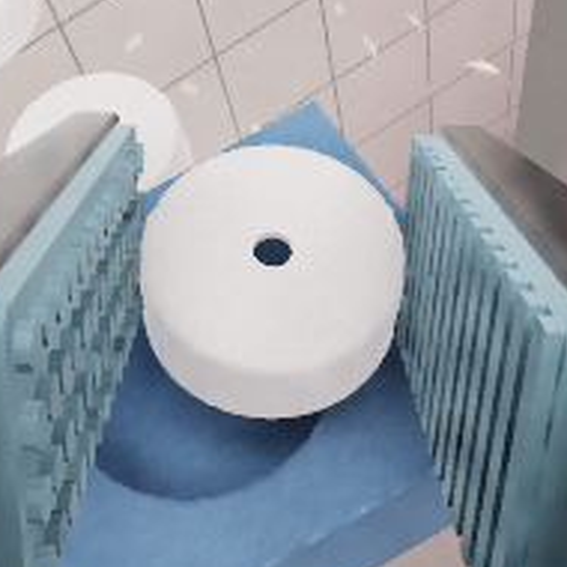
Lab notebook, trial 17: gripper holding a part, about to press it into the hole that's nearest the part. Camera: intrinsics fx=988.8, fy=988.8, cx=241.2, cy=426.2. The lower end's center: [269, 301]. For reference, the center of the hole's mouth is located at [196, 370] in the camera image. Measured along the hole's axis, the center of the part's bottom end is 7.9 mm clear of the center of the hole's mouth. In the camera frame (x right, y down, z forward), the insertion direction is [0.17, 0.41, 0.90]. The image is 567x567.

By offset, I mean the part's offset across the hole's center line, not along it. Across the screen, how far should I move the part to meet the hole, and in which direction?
11 mm to the left

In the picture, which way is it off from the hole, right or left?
right

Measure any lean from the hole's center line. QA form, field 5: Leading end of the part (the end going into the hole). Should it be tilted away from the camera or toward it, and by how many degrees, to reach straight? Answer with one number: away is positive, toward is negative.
-5°

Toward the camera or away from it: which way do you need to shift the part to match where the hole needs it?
Toward

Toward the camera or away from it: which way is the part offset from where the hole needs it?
Away

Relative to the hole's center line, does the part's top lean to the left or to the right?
right

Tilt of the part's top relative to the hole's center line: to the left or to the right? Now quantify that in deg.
right, 9°

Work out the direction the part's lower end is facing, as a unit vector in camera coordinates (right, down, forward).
[0.00, 0.38, 0.93]
